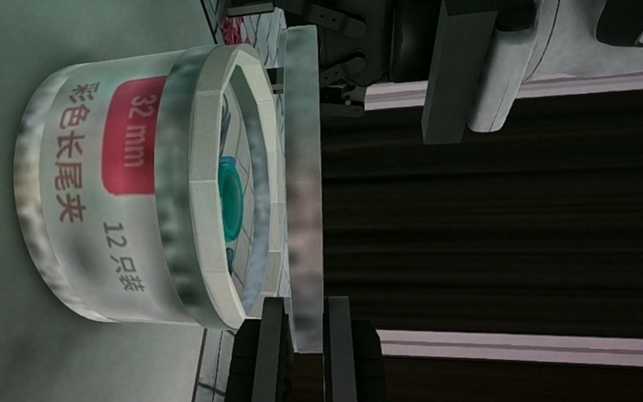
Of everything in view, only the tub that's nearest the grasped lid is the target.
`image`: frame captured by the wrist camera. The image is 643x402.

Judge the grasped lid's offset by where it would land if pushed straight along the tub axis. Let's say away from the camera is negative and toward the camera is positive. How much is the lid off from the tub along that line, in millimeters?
+9.3 mm
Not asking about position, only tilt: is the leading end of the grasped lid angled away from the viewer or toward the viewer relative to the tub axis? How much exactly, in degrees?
6° toward
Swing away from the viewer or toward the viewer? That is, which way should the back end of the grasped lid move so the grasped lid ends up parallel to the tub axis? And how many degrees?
6° toward
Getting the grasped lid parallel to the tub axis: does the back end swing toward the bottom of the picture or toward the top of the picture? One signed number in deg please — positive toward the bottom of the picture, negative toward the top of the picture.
0
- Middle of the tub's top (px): (262, 196)
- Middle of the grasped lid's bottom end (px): (292, 200)
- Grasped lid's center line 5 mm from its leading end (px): (306, 199)
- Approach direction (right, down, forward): [-0.98, 0.00, 0.20]
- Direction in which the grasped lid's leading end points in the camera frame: [-0.99, 0.02, 0.10]
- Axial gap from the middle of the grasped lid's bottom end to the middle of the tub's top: 12.8 mm
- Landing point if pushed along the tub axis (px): (256, 201)
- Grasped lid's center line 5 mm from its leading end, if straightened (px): (306, 199)
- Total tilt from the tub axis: 6°
